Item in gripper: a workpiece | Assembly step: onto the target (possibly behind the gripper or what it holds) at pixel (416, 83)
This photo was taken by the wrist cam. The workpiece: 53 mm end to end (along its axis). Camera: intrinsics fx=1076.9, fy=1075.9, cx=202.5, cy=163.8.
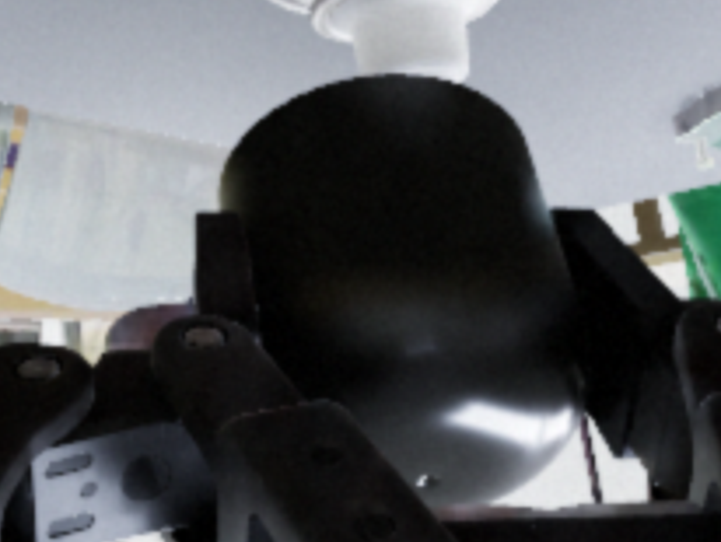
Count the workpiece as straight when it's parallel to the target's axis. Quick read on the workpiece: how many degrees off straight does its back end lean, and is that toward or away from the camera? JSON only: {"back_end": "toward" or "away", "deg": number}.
{"back_end": "toward", "deg": 30.3}

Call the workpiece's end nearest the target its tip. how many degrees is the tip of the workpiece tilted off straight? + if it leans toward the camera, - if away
-30.3°
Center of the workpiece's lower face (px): (372, 190)
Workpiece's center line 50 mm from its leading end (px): (423, 460)
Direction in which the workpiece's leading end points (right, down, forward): [-0.03, -0.71, 0.70]
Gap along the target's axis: 16.6 mm
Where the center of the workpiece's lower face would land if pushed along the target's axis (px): (359, 97)
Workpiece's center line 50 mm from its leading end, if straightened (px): (416, 500)

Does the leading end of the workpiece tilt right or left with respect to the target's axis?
Left

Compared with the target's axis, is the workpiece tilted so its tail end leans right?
Yes

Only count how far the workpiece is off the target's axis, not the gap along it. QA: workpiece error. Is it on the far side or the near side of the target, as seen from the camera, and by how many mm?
Far side, 3.0 mm
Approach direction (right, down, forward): [-0.10, -0.96, 0.25]

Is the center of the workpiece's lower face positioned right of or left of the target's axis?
Left

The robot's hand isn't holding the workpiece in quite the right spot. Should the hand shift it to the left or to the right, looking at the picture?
It should shift it to the right.
